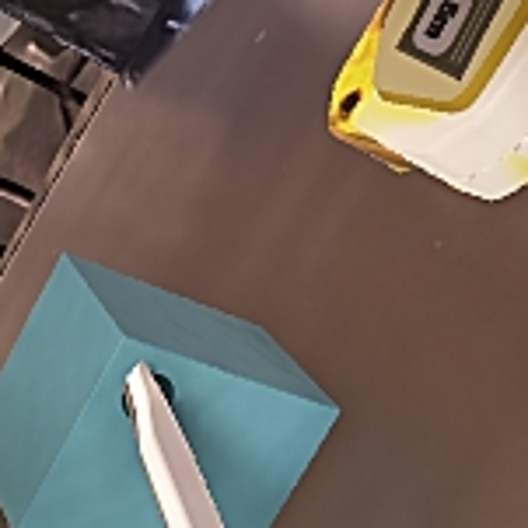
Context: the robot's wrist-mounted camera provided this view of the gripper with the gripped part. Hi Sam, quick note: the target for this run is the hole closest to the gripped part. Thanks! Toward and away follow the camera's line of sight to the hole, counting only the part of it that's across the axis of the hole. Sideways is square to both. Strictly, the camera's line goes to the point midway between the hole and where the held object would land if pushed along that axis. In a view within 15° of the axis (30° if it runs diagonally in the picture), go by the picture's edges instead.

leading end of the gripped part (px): [133, 373]
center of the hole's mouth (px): [147, 398]
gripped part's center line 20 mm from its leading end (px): [159, 444]
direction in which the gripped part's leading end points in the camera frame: [-0.23, -0.43, 0.88]
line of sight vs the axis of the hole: 37°
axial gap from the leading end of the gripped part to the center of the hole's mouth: 5 mm
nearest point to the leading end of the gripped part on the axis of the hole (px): [156, 411]
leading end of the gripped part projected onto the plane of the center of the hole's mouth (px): [124, 360]
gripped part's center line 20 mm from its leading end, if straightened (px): [176, 434]
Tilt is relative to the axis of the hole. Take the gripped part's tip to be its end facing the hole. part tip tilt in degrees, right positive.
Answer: 9
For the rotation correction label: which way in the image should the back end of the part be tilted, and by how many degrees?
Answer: Right, 9°
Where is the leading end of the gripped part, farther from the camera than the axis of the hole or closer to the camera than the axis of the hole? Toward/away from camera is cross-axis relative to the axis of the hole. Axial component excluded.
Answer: closer
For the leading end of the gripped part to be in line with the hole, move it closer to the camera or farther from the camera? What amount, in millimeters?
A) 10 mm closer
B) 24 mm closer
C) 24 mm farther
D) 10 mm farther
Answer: D
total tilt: 9°
